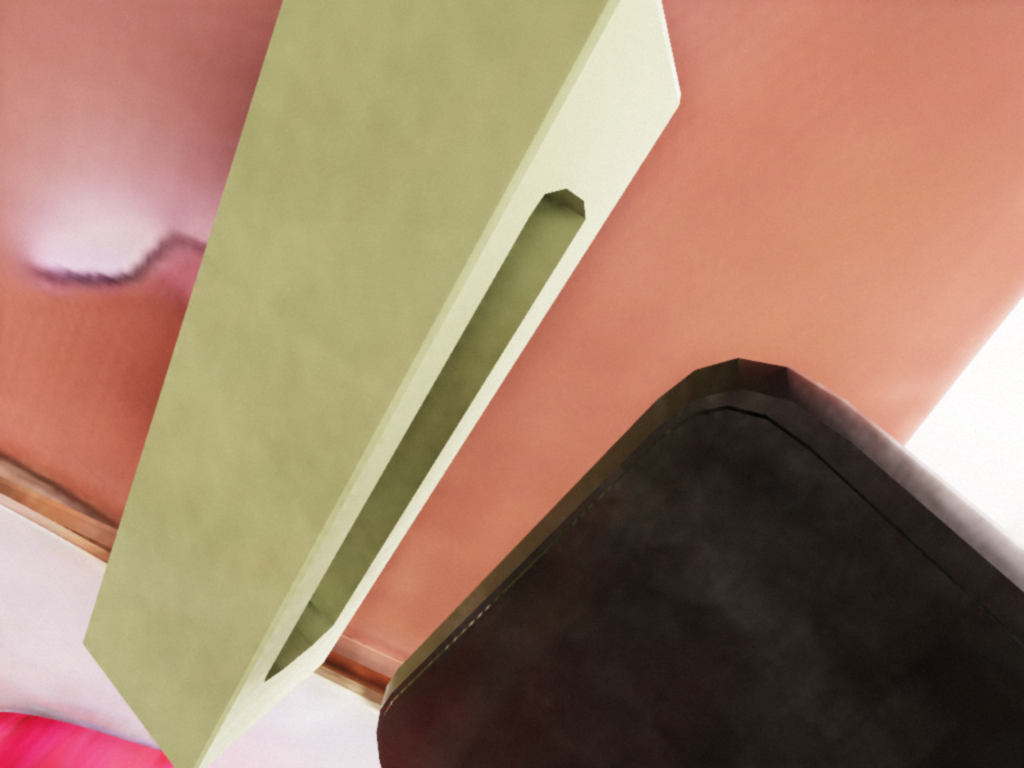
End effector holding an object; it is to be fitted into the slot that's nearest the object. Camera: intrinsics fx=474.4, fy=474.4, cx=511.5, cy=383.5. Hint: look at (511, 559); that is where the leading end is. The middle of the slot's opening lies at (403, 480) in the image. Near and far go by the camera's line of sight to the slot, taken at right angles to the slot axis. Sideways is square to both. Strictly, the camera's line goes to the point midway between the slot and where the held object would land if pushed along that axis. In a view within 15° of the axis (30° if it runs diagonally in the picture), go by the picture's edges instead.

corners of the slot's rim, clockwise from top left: (551, 177), (592, 207), (330, 630), (257, 690)
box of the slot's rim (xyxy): [257, 177, 592, 690]
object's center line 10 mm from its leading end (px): (563, 647)
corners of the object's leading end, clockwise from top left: (691, 353), (722, 360), (415, 668), (371, 690)
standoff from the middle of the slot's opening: 15 mm
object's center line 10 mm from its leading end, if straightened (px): (583, 625)
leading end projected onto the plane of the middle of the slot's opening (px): (414, 470)

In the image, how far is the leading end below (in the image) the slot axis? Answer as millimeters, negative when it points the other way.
-2

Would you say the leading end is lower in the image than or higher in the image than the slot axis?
higher

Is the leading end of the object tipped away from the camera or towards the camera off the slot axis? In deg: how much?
12° away

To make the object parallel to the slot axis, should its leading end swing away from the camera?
no

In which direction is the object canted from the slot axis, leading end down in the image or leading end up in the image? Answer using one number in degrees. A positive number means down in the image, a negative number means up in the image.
-17

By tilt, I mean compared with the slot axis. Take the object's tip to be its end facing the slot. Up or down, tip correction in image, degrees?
Down 17°

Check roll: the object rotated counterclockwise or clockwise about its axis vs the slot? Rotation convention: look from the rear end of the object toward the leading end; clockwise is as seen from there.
counterclockwise

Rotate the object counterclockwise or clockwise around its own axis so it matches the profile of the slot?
clockwise
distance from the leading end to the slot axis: 2 mm
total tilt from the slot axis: 21°
